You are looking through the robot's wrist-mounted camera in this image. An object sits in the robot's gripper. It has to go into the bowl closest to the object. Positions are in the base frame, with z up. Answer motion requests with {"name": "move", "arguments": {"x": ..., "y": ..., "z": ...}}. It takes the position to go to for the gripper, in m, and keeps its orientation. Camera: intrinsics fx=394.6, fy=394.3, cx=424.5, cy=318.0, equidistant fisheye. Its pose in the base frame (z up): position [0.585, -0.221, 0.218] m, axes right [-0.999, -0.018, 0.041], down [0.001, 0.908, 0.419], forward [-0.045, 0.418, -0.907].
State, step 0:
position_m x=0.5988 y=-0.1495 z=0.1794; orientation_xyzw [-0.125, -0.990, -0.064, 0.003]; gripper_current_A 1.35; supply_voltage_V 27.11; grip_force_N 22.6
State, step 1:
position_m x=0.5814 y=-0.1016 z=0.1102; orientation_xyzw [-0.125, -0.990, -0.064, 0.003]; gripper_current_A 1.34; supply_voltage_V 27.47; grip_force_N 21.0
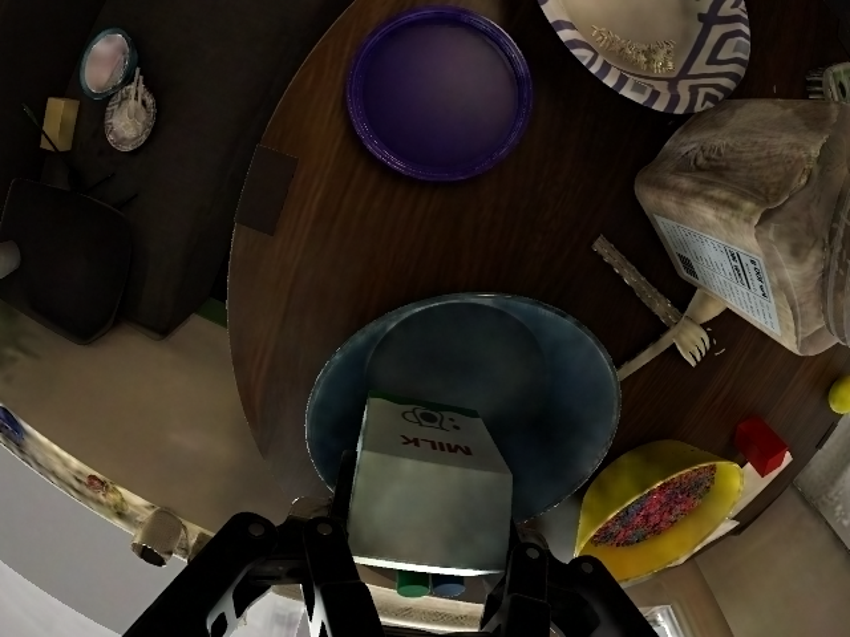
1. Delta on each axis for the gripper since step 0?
x=-0.0174 y=0.0479 z=-0.0692
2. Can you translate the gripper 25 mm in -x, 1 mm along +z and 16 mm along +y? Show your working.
Now at x=0.5814 y=-0.1016 z=0.1102
Move by x=-0.0250 y=0.0160 z=0.0010
x: 0.5814 - 0.0250 = 0.5564
y: -0.1016 + 0.0160 = -0.0856
z: 0.1102 + 0.0010 = 0.1112
Answer: {"name": "move", "arguments": {"x": 0.5564, "y": -0.0856, "z": 0.1112}}
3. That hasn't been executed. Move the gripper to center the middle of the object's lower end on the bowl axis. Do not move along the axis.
{"name": "move", "arguments": {"x": 0.5507, "y": -0.0839, "z": 0.1102}}
